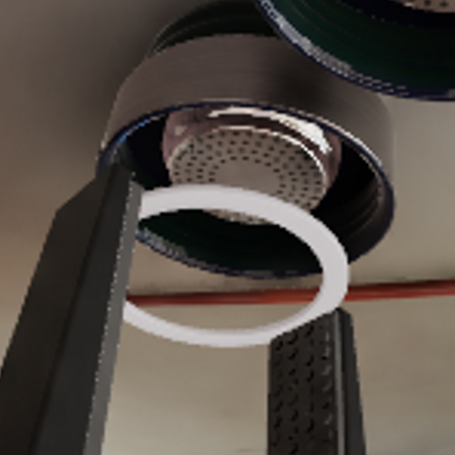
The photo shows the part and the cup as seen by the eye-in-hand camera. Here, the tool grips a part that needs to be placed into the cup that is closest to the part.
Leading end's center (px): (212, 273)
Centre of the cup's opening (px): (243, 205)
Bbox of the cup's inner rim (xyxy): [102, 108, 387, 276]
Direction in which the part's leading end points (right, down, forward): [0.10, -0.74, 0.66]
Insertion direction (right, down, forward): [0.17, -0.79, 0.58]
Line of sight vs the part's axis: 55 degrees
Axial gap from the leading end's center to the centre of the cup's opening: 16.1 mm
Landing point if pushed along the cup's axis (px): (223, 212)
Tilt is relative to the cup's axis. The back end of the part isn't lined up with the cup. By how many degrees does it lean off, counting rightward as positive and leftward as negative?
+4°
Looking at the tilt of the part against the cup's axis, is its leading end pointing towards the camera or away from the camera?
Away
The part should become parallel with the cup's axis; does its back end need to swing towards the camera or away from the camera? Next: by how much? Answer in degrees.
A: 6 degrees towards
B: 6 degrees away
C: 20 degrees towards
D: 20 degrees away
B
